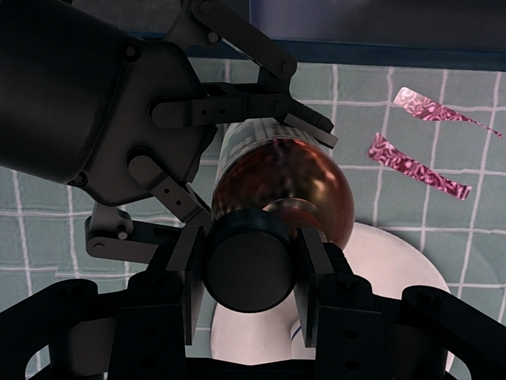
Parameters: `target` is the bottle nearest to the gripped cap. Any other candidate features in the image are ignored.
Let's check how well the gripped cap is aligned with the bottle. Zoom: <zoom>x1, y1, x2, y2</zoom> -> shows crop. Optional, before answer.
<zoom>80, 70, 390, 380</zoom>
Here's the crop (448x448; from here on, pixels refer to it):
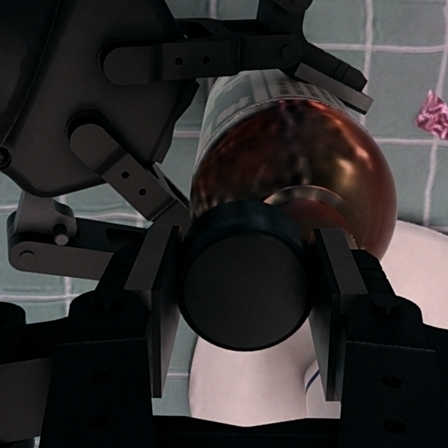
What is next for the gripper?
Move the gripped cap 15 mm to the right and 6 mm away from the viewer. Then slide it straight on.
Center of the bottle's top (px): (308, 265)
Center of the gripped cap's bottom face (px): (245, 260)
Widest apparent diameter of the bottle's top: 103 px
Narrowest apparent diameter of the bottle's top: 94 px
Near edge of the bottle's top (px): (301, 217)
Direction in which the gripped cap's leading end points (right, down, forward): [-0.01, -0.30, 0.96]
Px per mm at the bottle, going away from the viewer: 3.8
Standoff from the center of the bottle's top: 4 mm
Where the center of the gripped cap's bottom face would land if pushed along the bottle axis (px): (244, 253)
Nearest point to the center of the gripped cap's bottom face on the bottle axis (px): (310, 272)
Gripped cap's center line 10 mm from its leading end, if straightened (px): (246, 278)
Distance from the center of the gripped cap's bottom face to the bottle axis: 16 mm
